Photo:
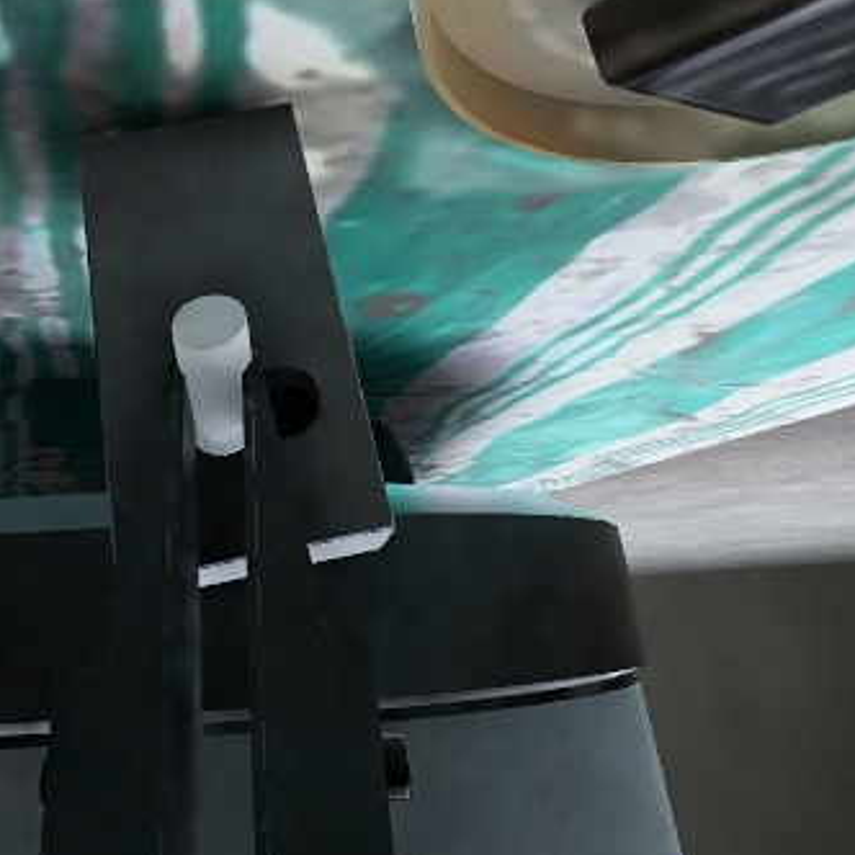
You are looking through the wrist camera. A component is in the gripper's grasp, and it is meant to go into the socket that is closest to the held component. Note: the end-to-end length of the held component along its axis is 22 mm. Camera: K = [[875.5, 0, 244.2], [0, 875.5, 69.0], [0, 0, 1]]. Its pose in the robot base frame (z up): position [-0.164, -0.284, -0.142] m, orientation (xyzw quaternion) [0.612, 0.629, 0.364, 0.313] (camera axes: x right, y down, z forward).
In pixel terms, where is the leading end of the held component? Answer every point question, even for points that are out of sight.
(225, 428)
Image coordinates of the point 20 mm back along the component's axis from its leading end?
(202, 331)
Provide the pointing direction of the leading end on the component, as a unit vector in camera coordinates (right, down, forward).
[0.14, 0.83, 0.54]
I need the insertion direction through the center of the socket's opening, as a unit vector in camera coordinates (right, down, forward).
[0.07, 0.54, 0.84]
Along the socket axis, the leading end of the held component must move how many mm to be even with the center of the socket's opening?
Unclear when looking along the axis: roughly 0 to 14 mm. A side view would help.
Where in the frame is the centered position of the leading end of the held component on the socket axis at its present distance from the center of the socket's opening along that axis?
(279, 392)
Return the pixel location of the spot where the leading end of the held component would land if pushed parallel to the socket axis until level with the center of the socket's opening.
(229, 435)
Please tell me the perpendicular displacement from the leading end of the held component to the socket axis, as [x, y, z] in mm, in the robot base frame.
[-1.0, 7.7, -4.3]
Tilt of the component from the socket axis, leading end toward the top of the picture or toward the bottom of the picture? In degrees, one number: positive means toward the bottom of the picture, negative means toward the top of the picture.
+24
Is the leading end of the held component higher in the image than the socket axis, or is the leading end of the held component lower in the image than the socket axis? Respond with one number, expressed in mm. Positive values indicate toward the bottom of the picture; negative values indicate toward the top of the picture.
+4.7
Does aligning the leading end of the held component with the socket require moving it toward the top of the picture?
Yes
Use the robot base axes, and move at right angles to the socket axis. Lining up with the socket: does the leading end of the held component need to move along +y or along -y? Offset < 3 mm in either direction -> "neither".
+y
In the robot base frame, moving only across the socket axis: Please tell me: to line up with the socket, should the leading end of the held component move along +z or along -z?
-z
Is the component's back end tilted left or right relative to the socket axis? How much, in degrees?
Left, 4 degrees
